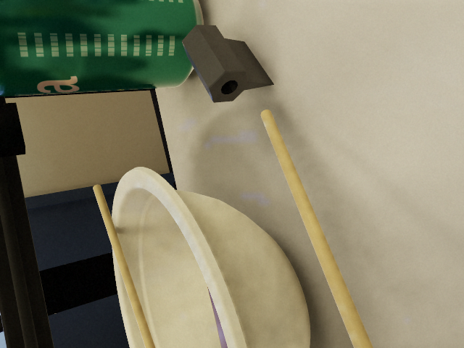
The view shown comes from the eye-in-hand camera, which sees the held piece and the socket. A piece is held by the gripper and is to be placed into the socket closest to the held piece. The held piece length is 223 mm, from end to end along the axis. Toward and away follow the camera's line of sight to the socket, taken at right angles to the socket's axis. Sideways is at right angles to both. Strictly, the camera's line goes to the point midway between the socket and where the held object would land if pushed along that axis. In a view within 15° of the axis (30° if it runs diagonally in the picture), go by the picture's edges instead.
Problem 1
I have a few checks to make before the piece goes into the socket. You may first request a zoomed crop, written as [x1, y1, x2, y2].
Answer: [190, 40, 320, 170]
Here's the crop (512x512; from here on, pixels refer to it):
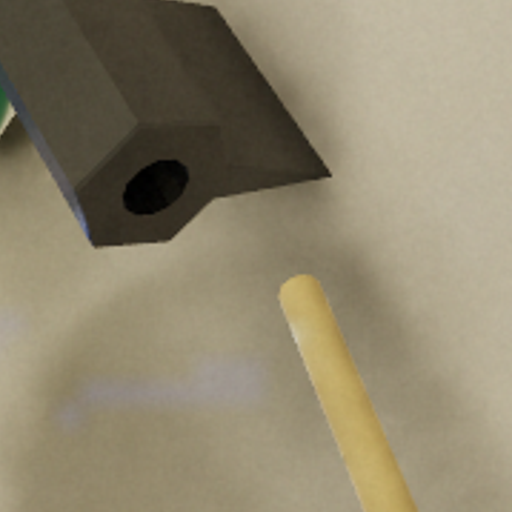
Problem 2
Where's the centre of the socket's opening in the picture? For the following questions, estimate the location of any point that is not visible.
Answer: (156, 187)
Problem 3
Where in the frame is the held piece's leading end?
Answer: (298, 289)
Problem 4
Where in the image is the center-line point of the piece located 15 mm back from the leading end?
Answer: (338, 385)
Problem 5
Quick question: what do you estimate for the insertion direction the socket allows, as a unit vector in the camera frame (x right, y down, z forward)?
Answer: [-0.42, -0.78, 0.46]
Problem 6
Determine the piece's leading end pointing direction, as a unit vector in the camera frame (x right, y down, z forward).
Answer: [-0.21, -0.73, 0.65]
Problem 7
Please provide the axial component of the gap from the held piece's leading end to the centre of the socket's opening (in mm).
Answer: 16.7
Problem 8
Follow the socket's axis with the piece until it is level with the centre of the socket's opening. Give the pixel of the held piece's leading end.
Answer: (228, 180)
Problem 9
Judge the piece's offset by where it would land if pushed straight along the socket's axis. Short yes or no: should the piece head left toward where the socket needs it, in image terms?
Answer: Yes
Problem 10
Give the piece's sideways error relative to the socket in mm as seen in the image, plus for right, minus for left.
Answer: +6.9 mm
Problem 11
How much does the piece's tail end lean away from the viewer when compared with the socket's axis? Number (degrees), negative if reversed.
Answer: -15
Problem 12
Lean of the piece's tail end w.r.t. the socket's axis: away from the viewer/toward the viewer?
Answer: Toward
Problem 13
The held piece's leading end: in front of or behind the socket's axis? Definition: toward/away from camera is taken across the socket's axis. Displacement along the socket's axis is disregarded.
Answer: Behind
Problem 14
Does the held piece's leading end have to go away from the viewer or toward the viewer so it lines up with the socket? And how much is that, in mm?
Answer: 5.9 mm toward
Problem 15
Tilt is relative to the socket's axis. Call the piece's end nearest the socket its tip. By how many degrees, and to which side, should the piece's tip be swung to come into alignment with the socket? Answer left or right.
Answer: 7 degrees, left
